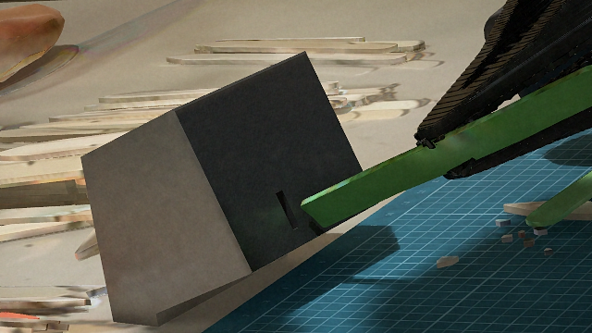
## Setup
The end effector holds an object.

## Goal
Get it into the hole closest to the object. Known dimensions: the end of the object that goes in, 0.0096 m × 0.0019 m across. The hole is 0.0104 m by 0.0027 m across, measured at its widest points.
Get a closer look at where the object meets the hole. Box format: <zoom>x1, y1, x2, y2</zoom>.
<zoom>250, 130, 420, 300</zoom>
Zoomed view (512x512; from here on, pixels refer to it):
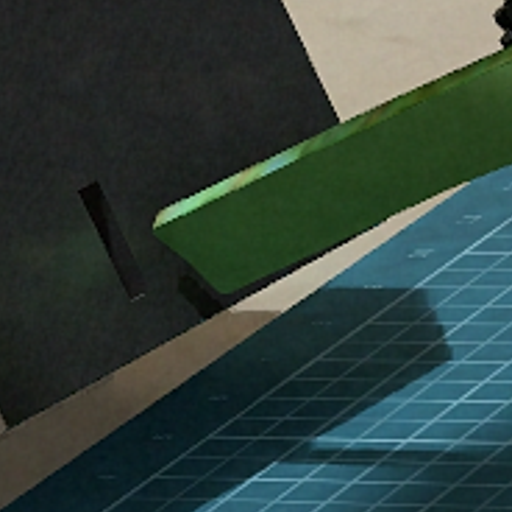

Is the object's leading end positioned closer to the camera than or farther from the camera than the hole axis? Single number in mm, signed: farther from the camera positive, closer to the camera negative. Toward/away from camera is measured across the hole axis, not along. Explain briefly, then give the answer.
Leading end at (187, 255), hole at (114, 241)
Gap along the axis ≈ 1.6 mm
Pushed straight in, it lands at (174, 261)
Its miss has a component of 47.6 px farther from the camera
Scale that way ≈ 8.02 px/mm
Offset = 47.6 / 8.02 = 5.9 mm
Final answer: 5.9

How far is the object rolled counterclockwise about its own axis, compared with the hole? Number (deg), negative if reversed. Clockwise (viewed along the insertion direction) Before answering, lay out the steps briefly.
Across its leading end, its midline runs from (148, 223) to (225, 287)
Matched to the hole, that would run from (162, 206) to (211, 305)
So it's rolled about 33° counterclockwise
Final answer: 33

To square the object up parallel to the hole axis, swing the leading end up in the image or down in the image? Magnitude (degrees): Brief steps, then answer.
Leading end at (187, 255)
30 mm back along its center line: (428, 142)
If it were straight, that would be at (433, 147)
The difference has a component of 6.6 px up in the image
At about 12.24 px/mm, that's 6.6 / 12.24 = 0.5 mm
Its rear end leans asin(0.5 / 30) = 1° that way, so its leading end points down in the image
Final answer: 1° up
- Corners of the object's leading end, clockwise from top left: (151, 215), (228, 279), (223, 295), (145, 231)
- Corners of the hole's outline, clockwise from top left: (77, 190), (97, 180), (150, 291), (130, 302)
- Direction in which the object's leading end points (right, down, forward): [-0.65, 0.32, 0.68]
